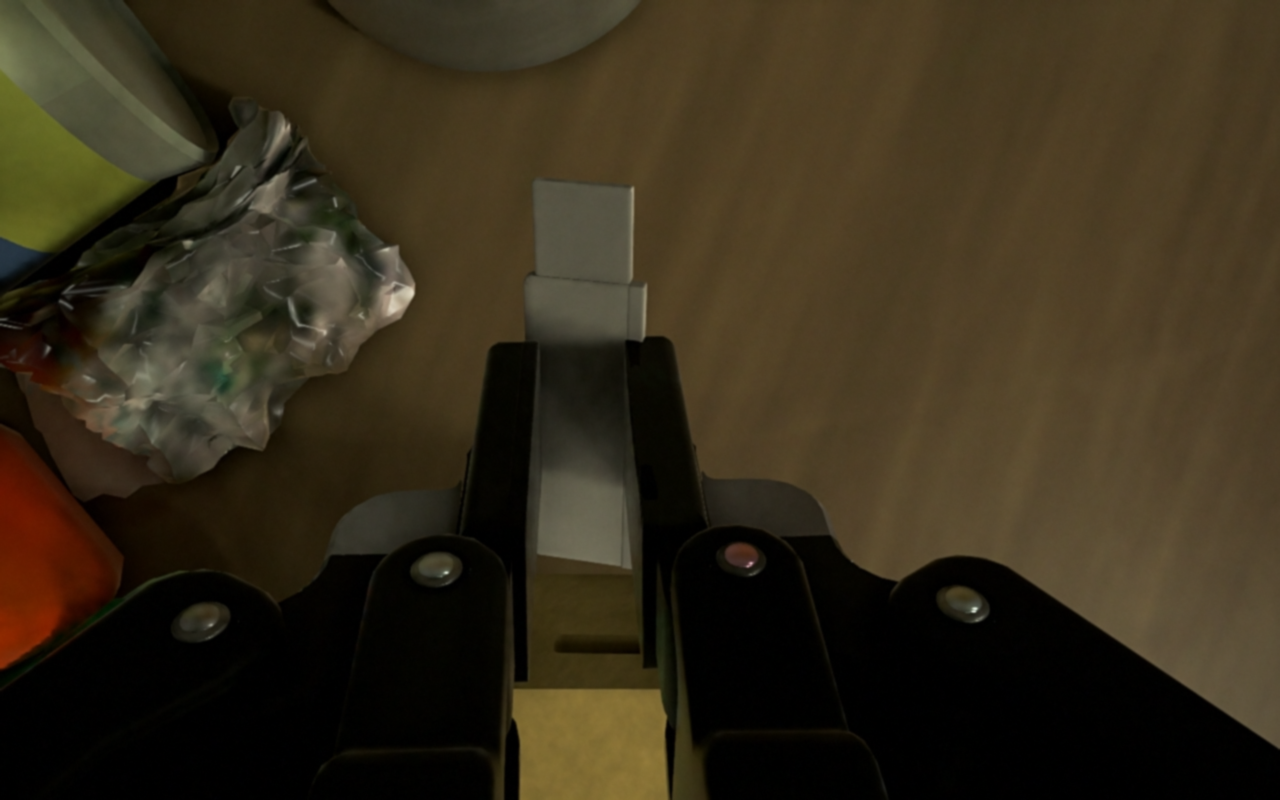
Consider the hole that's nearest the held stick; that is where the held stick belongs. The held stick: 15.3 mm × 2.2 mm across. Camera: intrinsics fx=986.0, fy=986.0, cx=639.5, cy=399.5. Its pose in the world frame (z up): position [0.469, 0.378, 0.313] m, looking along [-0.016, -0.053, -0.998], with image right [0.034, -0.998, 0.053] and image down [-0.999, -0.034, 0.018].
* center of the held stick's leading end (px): (584, 557)
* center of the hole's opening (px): (610, 644)
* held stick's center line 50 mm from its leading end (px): (583, 229)
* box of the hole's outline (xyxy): [553, 634, 667, 654]
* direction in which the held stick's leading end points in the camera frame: [-0.03, 0.86, 0.51]
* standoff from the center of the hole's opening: 0.017 m
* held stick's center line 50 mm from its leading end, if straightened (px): (591, 228)
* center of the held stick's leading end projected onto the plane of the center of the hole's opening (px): (582, 645)
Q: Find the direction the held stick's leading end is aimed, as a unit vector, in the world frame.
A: [-0.87, -0.03, -0.49]
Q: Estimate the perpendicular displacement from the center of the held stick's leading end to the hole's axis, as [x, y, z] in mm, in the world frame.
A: [0.2, -4.3, -0.3]
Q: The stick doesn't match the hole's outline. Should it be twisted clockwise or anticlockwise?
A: anticlockwise
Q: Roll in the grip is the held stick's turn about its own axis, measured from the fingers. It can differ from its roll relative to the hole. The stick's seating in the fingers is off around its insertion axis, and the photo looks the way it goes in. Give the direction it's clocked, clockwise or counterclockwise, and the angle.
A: clockwise, 15°
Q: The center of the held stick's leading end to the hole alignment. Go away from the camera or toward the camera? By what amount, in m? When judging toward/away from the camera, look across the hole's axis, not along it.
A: 0.000 m
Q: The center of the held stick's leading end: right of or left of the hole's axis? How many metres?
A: left, 0.004 m
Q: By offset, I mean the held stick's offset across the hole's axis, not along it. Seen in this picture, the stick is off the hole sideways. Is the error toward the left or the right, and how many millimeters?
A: Toward the left, 4 mm
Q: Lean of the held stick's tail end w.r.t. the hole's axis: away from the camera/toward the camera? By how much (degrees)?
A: toward, 1 degree
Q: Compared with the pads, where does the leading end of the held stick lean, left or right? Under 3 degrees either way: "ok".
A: ok
